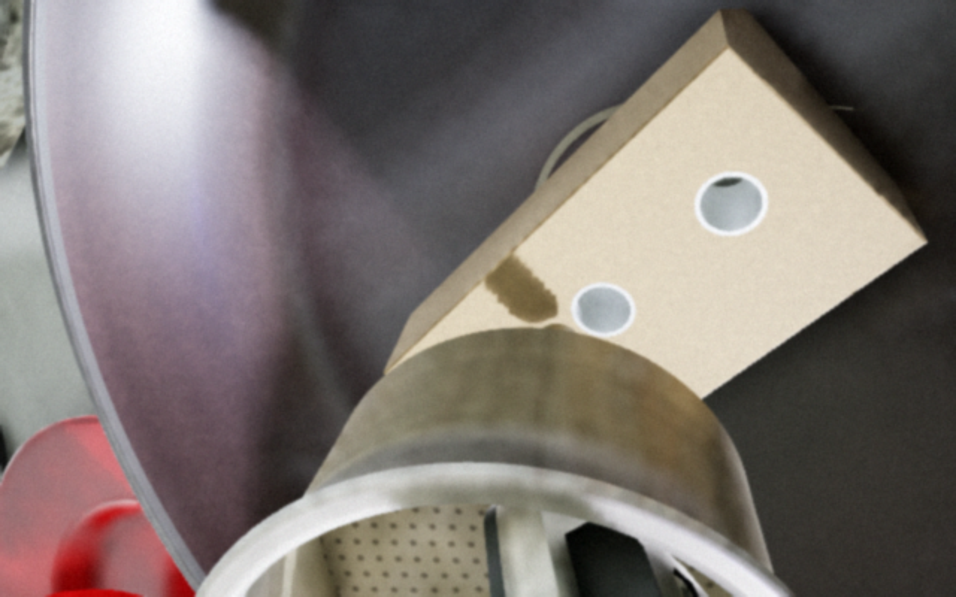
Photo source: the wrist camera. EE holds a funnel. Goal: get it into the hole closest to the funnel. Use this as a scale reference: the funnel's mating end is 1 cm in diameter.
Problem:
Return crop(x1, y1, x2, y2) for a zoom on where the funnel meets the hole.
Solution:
crop(450, 250, 690, 490)
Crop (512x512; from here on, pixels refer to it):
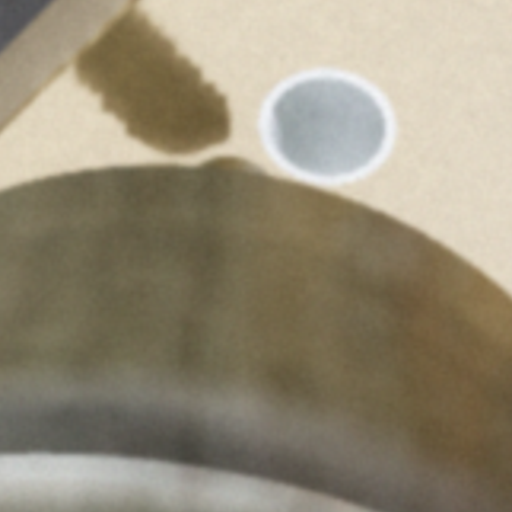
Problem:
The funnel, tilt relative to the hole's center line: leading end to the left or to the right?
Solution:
left
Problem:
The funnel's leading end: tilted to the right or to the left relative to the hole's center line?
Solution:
left
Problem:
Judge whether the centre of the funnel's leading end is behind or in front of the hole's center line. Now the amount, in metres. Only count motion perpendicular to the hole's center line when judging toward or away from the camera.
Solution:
behind, 0.0063 m
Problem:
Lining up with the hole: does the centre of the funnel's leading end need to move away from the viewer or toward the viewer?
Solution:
toward
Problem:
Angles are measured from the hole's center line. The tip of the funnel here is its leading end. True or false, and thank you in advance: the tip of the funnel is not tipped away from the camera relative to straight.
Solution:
False
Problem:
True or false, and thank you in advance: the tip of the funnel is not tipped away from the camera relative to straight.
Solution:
False
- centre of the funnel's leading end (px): (228, 204)
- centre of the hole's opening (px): (326, 127)
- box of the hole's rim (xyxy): [268, 77, 385, 176]
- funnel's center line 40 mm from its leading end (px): (197, 436)
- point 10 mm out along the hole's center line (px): (319, 186)
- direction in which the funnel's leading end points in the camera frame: [0.14, -0.38, 0.91]
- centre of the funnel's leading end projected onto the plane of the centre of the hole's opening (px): (235, 168)
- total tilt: 10°
